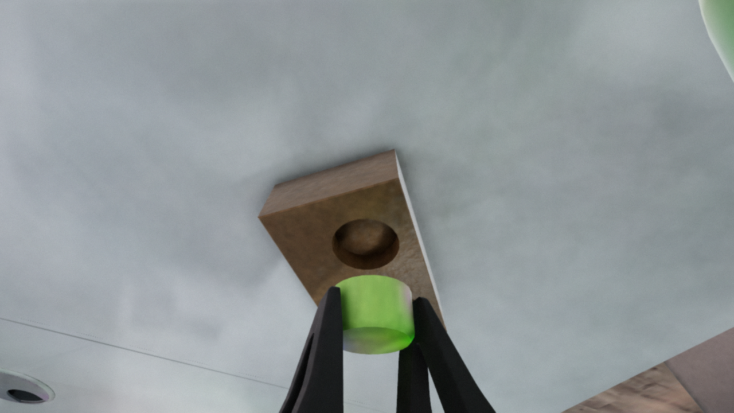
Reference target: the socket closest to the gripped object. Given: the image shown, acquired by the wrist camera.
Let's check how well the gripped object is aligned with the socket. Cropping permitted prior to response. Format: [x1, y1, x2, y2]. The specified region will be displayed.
[260, 170, 480, 390]
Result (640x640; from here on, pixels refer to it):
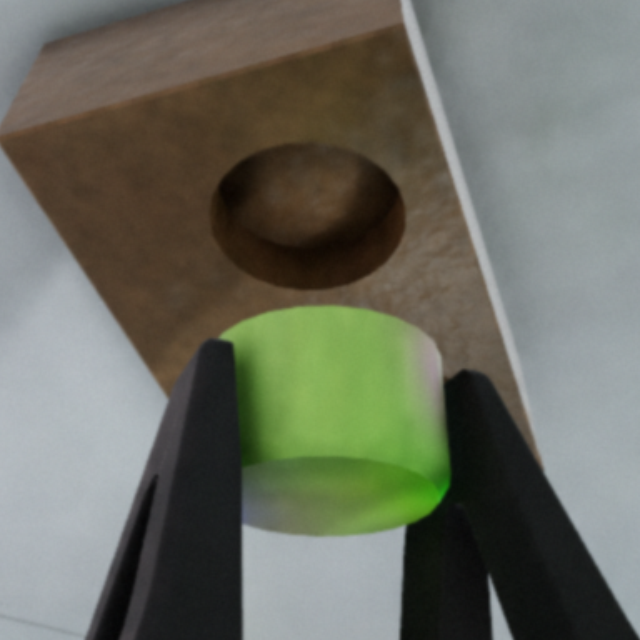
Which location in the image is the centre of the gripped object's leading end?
(324, 365)
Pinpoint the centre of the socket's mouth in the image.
(307, 220)
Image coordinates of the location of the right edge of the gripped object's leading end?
(440, 366)
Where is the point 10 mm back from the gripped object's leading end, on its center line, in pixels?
(324, 441)
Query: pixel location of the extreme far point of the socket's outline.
(306, 290)
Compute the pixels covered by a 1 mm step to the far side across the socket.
4.8
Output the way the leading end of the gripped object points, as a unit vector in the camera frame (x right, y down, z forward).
[0.01, -0.73, 0.68]
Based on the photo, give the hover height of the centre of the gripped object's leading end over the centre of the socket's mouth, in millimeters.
28 mm
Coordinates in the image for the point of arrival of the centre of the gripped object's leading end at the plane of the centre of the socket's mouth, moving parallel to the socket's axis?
(325, 220)
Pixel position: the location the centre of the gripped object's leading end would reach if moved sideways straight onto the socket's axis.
(303, 365)
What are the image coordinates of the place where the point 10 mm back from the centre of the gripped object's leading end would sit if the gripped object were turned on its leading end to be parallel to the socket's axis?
(323, 431)
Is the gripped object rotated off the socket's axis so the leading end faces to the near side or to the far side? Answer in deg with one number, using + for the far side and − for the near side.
-13
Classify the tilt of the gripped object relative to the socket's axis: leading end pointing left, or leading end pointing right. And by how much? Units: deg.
left, 1 degree
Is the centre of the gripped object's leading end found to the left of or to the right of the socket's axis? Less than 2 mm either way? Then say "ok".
right
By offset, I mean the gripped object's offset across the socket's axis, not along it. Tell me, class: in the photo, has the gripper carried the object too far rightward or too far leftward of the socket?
It has carried it too far rightward.
